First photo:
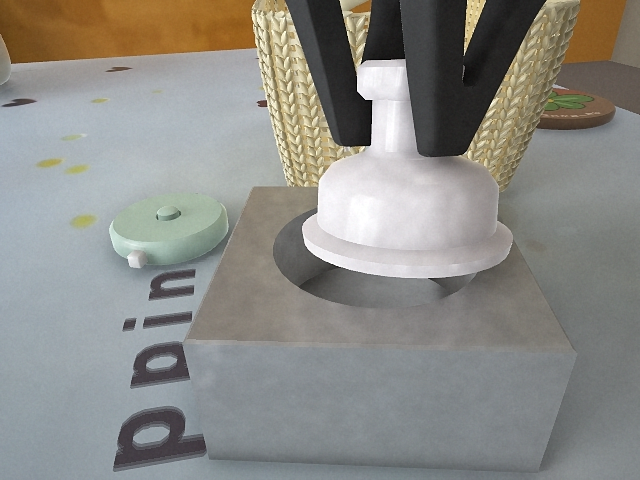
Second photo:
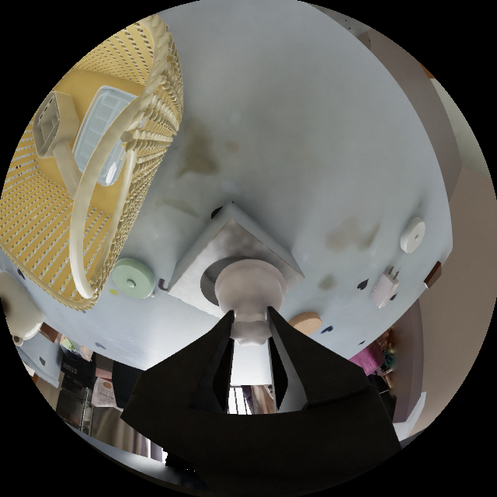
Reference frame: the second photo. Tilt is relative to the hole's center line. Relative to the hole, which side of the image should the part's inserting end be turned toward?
Left

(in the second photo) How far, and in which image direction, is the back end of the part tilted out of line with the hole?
7.2° to the left

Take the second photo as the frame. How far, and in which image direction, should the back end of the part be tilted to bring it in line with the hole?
7.2° to the right

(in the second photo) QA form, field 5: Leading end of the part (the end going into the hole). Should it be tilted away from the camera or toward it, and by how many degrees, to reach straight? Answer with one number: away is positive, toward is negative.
-8.8°

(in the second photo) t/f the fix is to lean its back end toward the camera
false

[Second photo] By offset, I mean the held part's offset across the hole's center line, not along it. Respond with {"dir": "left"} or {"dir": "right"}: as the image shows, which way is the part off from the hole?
{"dir": "right"}

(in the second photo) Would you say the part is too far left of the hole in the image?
No

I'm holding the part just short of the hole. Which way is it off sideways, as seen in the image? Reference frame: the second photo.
Right.
